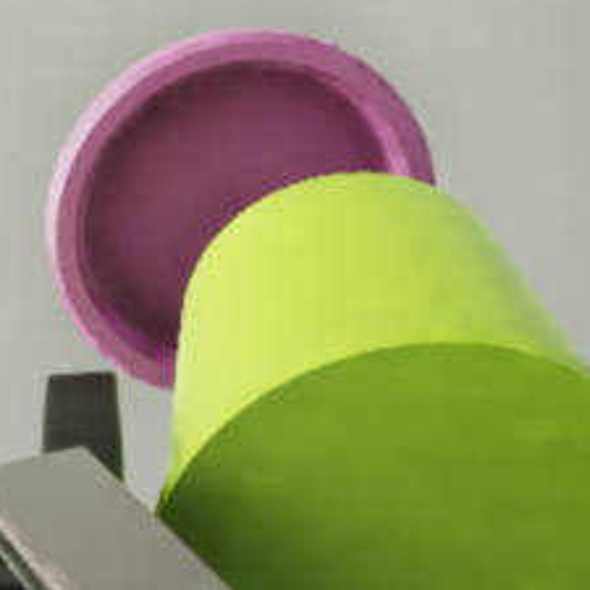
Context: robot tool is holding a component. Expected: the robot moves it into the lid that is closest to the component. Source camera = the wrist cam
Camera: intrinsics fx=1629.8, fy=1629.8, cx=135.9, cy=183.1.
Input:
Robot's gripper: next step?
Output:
Swing the component's back end 4° to the right and 10° toward the top of the picture, pivoting on its leading end. Shift the component 7.1 mm to the left and 4.5 mm toward the top of the picture. Then push it straight in.
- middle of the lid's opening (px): [245, 220]
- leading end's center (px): [346, 309]
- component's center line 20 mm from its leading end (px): [379, 401]
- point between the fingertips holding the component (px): [358, 444]
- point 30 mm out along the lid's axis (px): [298, 289]
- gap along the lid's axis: 24.1 mm
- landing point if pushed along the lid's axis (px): [298, 252]
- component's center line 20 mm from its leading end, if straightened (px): [395, 369]
